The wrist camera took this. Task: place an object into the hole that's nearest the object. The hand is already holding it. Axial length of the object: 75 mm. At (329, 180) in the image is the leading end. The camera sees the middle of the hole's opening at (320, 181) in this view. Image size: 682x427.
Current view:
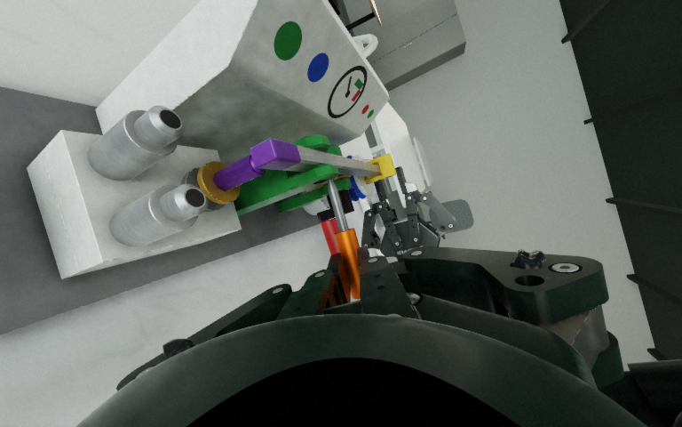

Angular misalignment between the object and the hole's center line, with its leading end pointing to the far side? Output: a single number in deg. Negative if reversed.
-1
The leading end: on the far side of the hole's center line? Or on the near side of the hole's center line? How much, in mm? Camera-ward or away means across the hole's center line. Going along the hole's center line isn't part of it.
Can't tell exactly from this view: probably between 12.0 mm to the near side and 5.0 mm to the far side. I'd look again from closer, or from another side.
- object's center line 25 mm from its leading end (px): (340, 218)
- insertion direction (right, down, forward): [-0.29, -0.96, 0.00]
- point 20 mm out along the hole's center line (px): (329, 211)
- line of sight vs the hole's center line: 81°
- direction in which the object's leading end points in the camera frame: [-0.27, -0.96, -0.01]
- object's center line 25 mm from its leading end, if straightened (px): (341, 218)
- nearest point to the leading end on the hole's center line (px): (321, 183)
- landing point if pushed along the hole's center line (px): (329, 178)
